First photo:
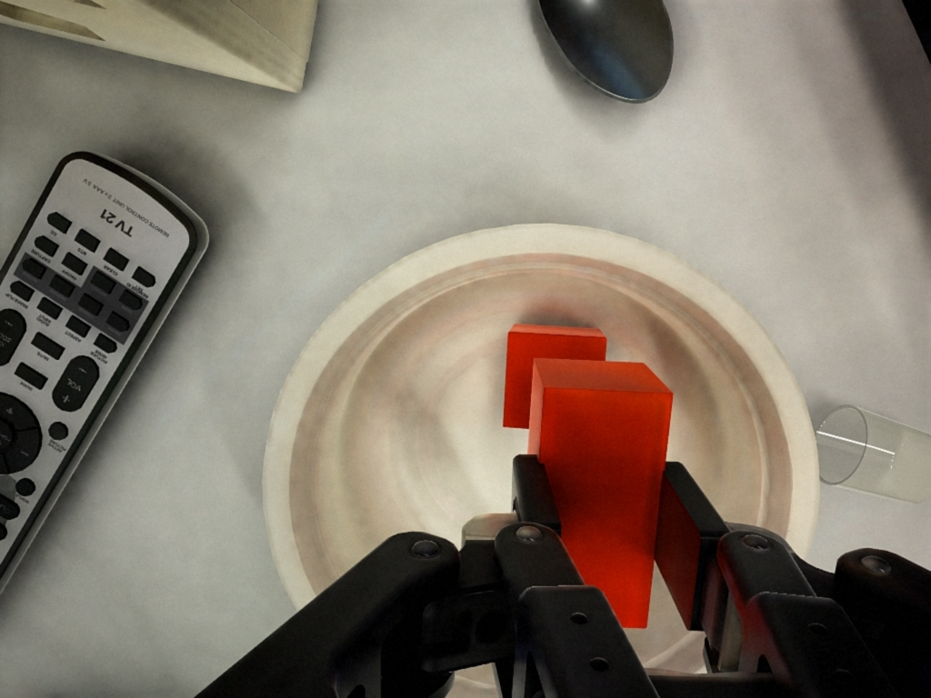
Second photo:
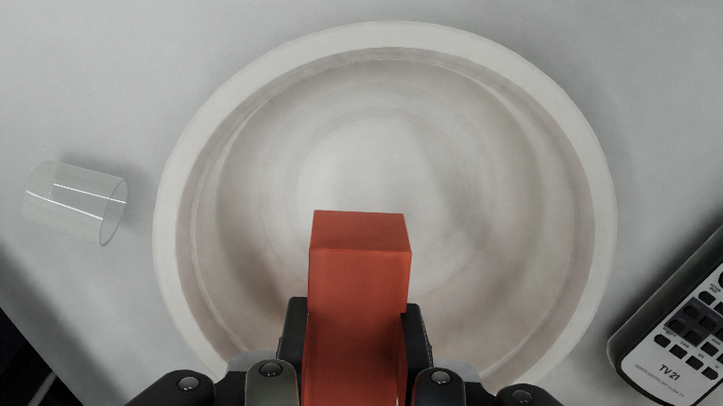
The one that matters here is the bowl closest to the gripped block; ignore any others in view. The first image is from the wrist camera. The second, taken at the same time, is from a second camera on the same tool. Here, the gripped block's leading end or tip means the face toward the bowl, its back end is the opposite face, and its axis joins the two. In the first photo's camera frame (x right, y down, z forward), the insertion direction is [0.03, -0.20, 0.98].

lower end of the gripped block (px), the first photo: (579, 466)
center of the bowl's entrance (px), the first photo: (536, 505)
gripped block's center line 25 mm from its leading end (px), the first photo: (594, 506)
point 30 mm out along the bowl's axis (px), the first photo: (545, 559)
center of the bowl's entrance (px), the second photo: (387, 259)
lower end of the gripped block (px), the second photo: (353, 292)
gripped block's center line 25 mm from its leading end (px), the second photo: (354, 333)
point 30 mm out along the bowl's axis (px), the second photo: (395, 306)
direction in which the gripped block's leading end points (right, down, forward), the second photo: [-0.02, -0.37, 0.93]
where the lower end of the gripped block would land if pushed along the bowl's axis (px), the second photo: (353, 290)
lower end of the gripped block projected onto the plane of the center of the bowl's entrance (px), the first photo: (579, 465)
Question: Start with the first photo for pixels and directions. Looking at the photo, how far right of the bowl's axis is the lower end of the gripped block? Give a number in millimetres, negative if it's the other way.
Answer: 14
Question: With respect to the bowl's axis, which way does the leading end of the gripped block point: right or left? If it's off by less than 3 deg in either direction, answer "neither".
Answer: neither
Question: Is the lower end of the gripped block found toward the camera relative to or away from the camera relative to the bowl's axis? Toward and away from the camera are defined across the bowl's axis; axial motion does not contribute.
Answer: toward
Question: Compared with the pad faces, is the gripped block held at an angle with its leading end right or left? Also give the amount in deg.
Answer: right, 1 deg
